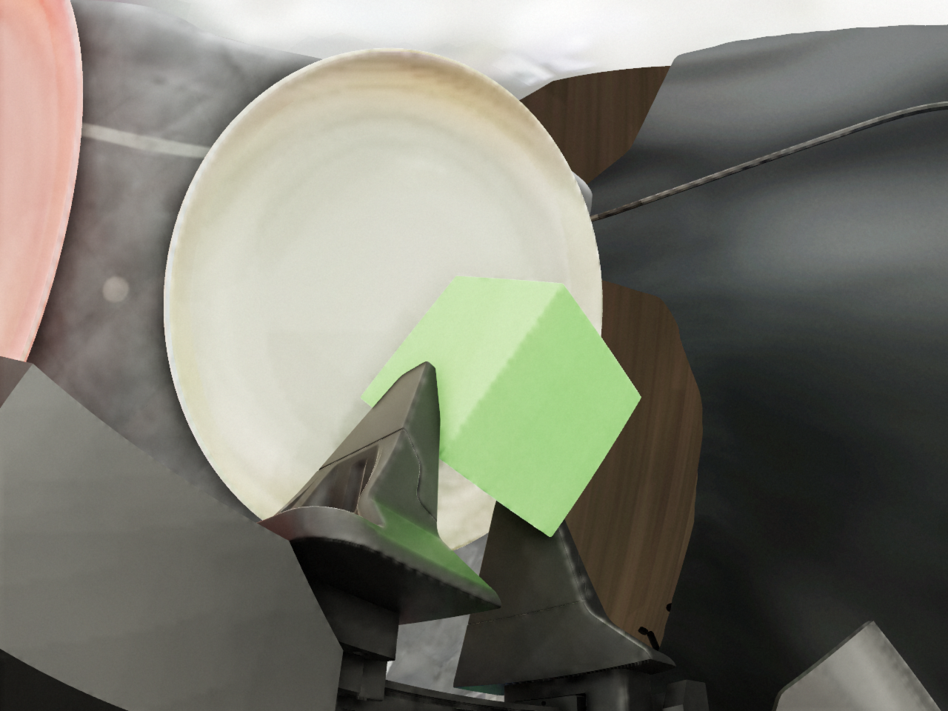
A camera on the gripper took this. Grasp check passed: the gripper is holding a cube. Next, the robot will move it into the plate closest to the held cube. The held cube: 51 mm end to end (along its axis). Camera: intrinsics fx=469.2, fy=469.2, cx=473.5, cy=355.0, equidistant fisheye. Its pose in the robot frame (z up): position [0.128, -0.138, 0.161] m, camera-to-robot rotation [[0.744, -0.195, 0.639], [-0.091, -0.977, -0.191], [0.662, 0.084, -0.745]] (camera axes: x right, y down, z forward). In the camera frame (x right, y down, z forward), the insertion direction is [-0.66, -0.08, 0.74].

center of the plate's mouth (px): [452, 305]
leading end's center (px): [457, 379]
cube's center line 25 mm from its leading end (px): [501, 398]
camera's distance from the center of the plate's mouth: 17.1 cm
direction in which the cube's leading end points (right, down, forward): [-0.55, -0.17, 0.82]
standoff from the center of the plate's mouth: 13.3 mm
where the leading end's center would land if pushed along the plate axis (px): [433, 375]
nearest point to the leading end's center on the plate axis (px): [477, 305]
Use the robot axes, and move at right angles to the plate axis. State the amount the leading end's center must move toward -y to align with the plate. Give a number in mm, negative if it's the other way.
-23.6
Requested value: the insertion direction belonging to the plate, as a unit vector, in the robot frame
[0.00, 0.00, -1.00]
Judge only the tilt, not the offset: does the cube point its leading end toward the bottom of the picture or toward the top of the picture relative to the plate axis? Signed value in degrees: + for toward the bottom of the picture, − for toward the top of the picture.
-6
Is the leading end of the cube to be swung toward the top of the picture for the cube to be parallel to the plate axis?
no
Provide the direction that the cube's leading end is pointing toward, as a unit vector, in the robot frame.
[0.15, 0.06, -0.99]
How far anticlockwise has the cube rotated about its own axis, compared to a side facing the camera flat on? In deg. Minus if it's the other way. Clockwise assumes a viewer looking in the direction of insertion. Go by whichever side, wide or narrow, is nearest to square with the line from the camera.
-17
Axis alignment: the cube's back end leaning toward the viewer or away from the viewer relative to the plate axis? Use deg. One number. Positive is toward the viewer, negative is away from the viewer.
+7
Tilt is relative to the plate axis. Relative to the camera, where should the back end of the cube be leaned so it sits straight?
Away from the camera
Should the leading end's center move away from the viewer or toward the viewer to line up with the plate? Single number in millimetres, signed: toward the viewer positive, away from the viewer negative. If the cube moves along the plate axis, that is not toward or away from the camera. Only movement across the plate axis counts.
-5.7
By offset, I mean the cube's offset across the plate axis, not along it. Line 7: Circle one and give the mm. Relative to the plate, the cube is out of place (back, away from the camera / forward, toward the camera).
Forward, toward the camera, 5.7 mm
